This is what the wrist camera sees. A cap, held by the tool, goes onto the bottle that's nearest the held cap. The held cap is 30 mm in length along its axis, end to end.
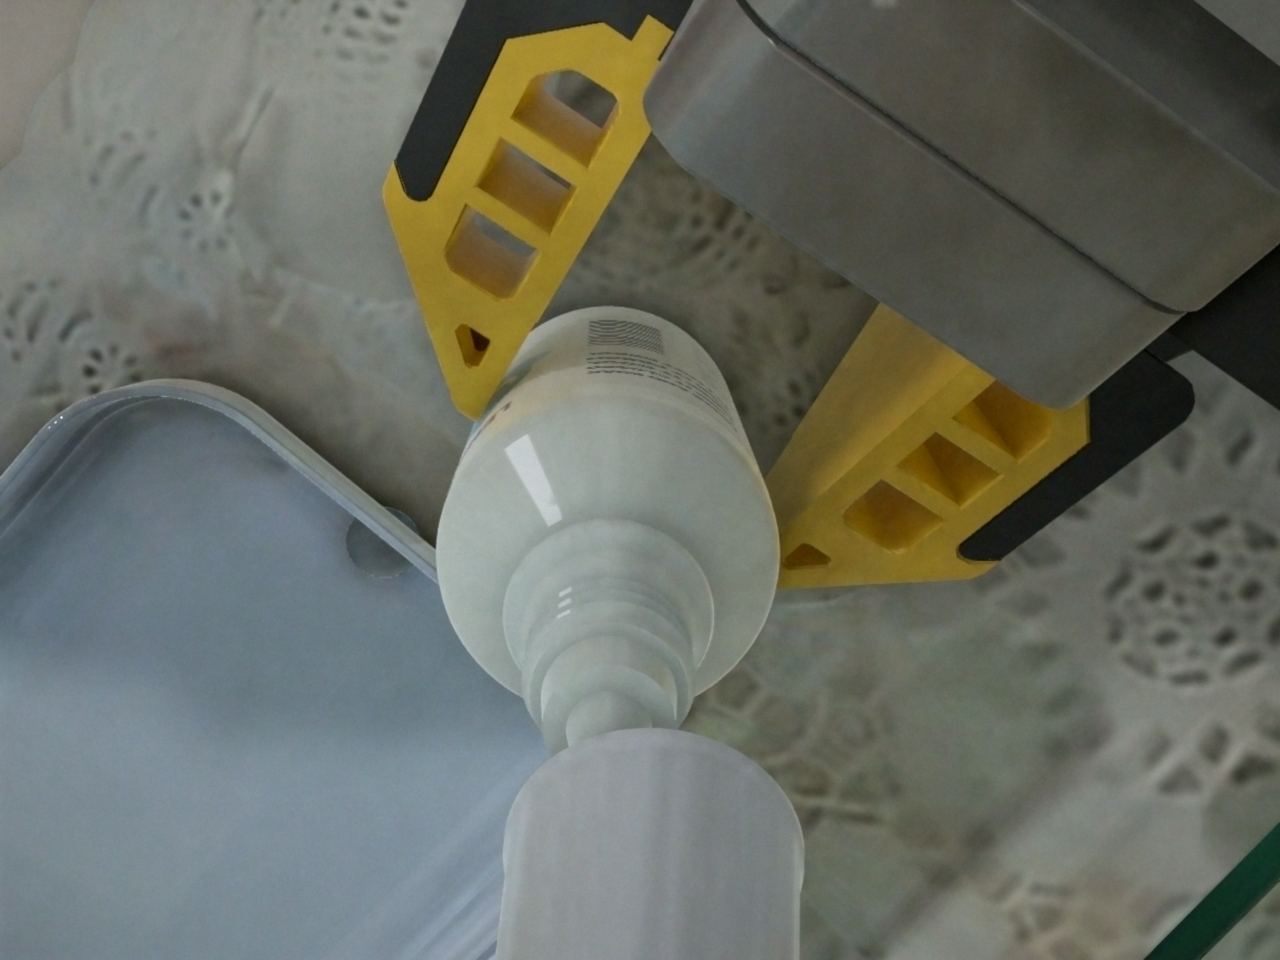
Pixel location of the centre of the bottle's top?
x=609, y=760
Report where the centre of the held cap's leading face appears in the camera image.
x=653, y=849
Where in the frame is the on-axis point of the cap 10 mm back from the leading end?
x=648, y=936
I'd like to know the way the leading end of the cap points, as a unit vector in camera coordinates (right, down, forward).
[0.05, -0.39, 0.92]
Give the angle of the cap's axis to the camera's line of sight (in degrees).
39
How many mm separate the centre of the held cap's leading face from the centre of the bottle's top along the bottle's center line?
11.4 mm
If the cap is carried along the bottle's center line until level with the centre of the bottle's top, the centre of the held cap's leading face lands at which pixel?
x=650, y=779
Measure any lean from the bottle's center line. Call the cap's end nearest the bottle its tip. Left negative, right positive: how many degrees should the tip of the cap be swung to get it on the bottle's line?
-4°
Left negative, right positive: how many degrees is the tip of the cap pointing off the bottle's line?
4°
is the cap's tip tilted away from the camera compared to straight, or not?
no
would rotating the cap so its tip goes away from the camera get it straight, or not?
yes
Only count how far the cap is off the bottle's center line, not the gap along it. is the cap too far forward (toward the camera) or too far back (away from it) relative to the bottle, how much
too far back, 2.0 mm
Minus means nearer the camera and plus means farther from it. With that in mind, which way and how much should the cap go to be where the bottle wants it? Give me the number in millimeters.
-2.0 mm
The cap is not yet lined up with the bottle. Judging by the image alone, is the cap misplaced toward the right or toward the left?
Toward the right
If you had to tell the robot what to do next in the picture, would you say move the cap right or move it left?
I'd say move it left.
